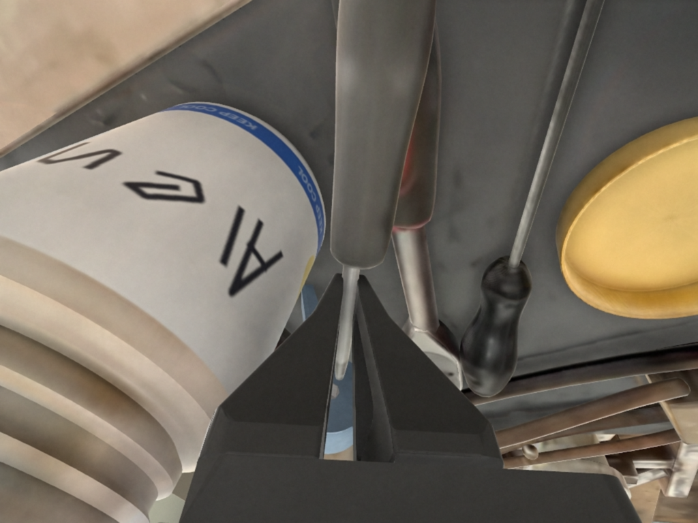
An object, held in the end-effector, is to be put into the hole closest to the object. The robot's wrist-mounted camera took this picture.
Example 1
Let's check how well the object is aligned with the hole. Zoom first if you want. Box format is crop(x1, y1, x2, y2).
crop(290, 330, 390, 430)
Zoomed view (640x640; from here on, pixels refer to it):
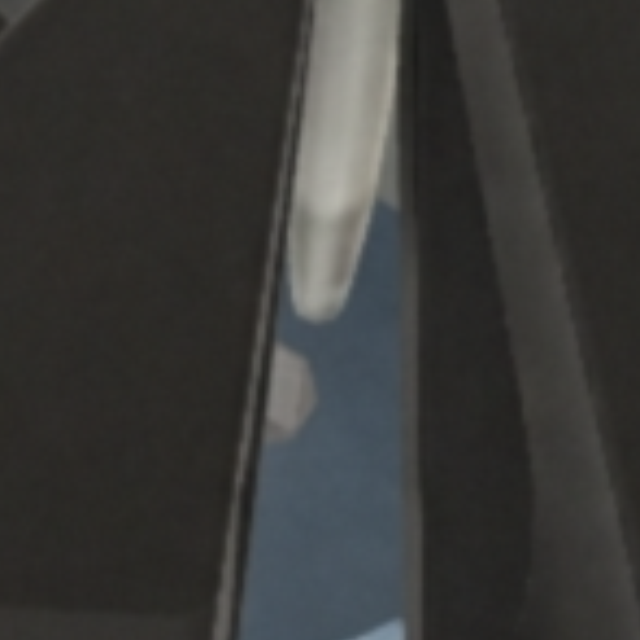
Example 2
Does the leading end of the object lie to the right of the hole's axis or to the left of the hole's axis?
right
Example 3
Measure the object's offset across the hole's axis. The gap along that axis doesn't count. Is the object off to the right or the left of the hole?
It's off to the right.
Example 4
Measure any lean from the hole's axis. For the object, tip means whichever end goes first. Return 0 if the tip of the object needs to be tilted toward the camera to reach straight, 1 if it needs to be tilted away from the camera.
1
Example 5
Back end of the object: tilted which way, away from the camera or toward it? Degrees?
Away from the camera, 8°
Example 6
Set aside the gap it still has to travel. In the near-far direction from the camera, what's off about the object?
It's too far from the camera.
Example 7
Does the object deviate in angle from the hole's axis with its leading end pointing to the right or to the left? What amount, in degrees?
left, 1 deg
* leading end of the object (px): (317, 306)
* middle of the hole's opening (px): (259, 390)
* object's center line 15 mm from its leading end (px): (334, 157)
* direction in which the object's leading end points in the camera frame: [-0.09, 0.86, 0.50]
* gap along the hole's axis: 9.1 mm
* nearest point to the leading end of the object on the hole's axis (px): (264, 323)
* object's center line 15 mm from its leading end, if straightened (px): (330, 182)
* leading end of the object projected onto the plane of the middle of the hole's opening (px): (309, 373)
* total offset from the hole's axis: 4.0 mm
